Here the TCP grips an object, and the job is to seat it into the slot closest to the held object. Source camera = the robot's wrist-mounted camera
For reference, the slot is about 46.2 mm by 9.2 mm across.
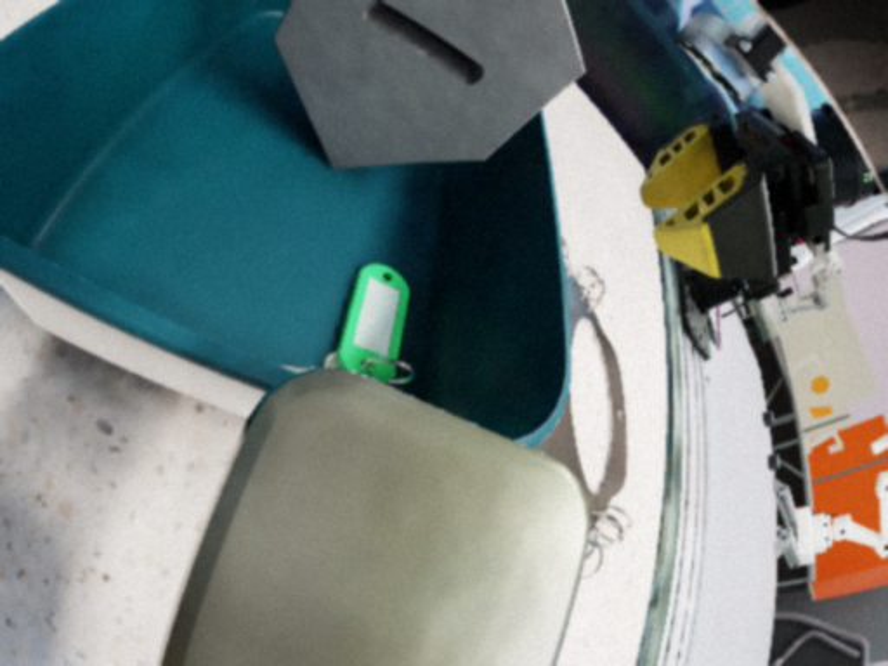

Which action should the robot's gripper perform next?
Swing the object's rear end 11° right, pivoting on its leading end. Roll it 12° clockwise, as seen from its rear end. Shift the object 19.9 mm left and 4.6 mm to the far side. Then slide it straight in.
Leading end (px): (459, 420)
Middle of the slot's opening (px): (424, 42)
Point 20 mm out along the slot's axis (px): (415, 63)
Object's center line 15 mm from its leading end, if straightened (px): (447, 546)
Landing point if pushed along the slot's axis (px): (487, 43)
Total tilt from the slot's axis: 11°
